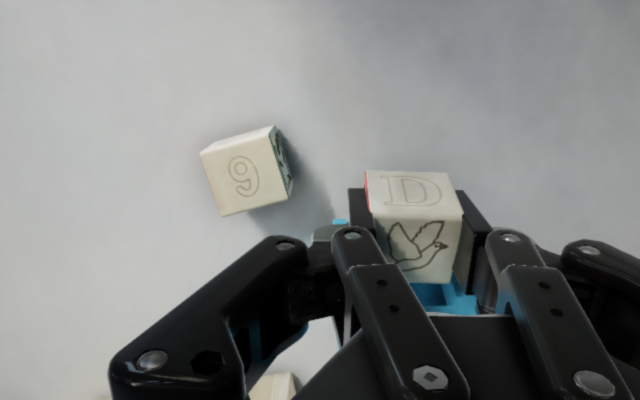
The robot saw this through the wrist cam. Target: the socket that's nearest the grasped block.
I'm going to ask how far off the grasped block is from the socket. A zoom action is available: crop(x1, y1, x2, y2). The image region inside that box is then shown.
crop(300, 160, 480, 340)
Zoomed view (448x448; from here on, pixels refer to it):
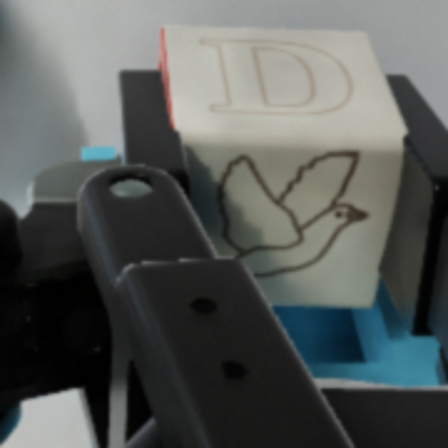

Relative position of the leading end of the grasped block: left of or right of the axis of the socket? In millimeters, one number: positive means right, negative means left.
-3.2

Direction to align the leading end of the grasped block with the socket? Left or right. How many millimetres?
3.2 mm right

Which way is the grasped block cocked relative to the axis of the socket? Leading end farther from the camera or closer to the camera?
closer

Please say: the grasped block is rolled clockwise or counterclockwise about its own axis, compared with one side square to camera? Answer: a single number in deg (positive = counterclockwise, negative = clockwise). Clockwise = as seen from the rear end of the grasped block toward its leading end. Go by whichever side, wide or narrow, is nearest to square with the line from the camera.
12
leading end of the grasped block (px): [252, 243]
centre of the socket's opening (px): [268, 283]
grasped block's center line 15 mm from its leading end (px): [264, 162]
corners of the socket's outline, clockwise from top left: [157, 215], [349, 208], [395, 361], [176, 369]
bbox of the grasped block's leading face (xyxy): [147, 181, 374, 314]
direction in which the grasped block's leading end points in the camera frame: [-0.02, 0.84, 0.54]
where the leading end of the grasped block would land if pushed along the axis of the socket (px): [248, 279]
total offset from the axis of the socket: 3.2 mm
